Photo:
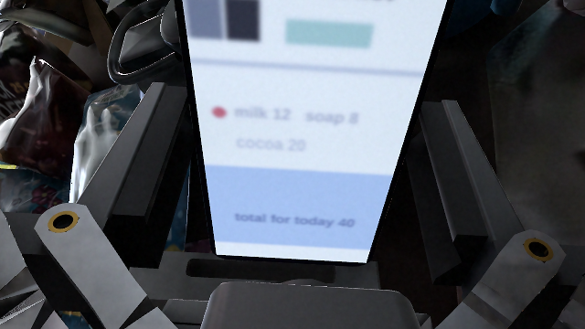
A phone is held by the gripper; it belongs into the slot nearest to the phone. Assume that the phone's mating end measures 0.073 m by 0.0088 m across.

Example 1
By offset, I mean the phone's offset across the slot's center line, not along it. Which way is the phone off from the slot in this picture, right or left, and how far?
Right, 14 mm

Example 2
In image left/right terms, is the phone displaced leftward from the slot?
No

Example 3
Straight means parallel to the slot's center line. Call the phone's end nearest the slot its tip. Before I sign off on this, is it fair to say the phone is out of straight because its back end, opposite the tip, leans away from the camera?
No

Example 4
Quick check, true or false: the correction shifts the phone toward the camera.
False
